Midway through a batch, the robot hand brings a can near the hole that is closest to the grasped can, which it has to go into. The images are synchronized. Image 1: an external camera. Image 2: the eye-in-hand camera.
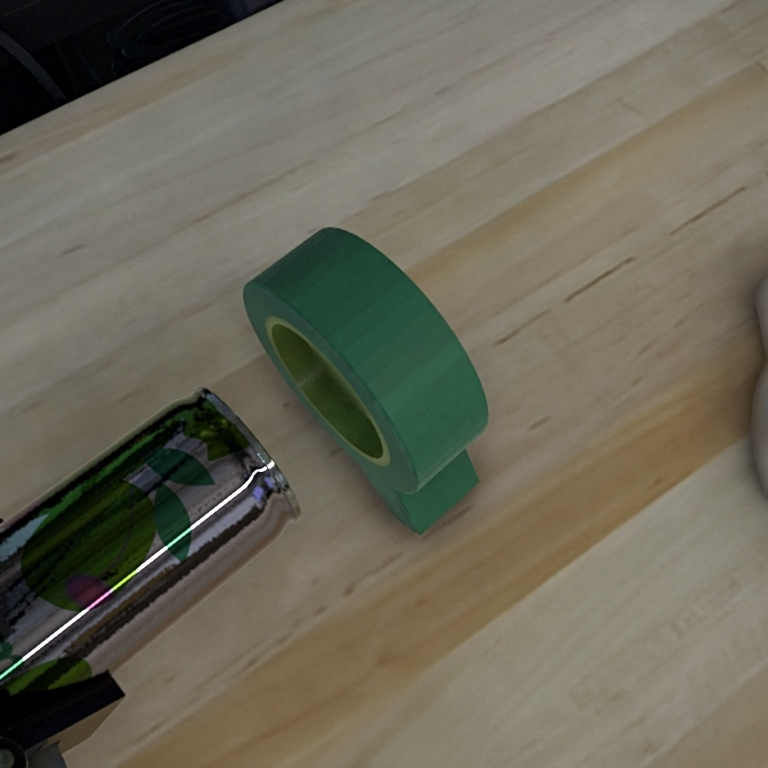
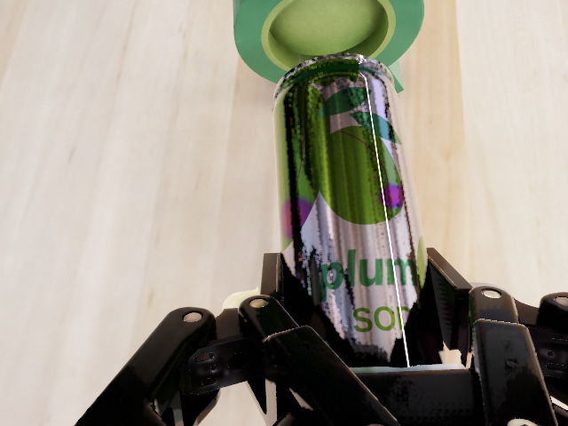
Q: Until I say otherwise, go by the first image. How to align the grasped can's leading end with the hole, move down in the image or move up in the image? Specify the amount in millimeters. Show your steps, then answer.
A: Leading end at (249, 452), hole at (326, 392)
Gap along the axis ≈ 30.8 mm
Pushed straight in, it lands at (324, 391)
Its miss has a component of 2.3 px up in the image
Scale that way ≈ 3.13 px/mm
Offset = 2.3 / 3.13 = 0.7 mm
Answer: Down, 0.7 mm
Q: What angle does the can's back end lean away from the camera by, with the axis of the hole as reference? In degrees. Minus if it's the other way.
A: -3
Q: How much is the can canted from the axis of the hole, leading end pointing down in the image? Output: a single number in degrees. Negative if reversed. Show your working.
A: Leading end at (249, 452)
50 mm back along its center line: (112, 557)
If it were straight, that would be at (115, 560)
The difference has a component of 4.0 px up in the image
At about 3.43 px/mm, that's 4.0 / 3.43 = 1.2 mm
Its back end leans asin(1.2 / 50) = 1° that way, so its leading end points down in the image
Answer: 1
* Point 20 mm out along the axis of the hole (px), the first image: (277, 432)
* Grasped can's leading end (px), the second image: (332, 94)
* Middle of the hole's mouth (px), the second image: (327, 36)
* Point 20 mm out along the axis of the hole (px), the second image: (332, 73)
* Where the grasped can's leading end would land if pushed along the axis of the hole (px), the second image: (326, 36)
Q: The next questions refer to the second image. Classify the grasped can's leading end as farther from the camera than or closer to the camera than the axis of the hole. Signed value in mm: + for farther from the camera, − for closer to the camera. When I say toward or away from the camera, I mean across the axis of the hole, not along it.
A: -0.3
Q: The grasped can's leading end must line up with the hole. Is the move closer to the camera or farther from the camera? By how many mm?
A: Farther, 0.3 mm
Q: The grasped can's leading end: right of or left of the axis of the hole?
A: Left
